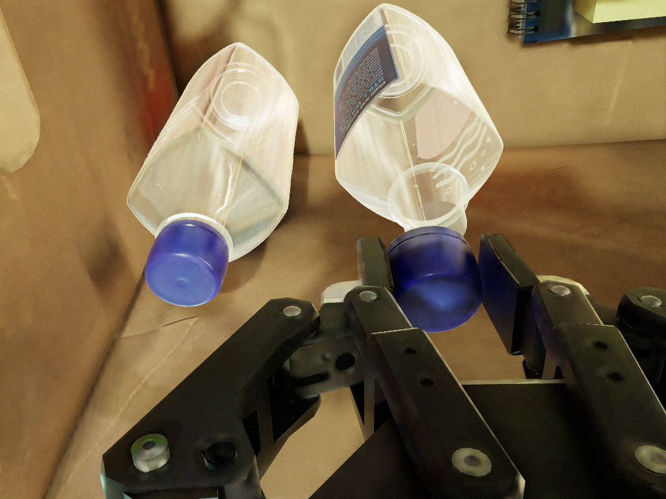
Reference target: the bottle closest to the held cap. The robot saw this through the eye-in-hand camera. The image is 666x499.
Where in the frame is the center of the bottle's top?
[436, 227]

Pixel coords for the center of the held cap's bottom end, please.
[425, 258]

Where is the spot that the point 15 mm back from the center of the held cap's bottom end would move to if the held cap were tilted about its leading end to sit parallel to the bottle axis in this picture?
[432, 288]

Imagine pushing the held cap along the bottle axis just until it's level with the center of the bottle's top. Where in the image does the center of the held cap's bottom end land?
[418, 227]

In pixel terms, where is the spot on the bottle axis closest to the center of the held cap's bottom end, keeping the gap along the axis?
[444, 258]

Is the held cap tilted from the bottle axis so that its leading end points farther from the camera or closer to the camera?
Closer

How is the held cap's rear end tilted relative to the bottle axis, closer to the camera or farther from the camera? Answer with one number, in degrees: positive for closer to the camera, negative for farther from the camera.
-4

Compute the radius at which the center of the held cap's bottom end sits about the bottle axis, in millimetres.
6
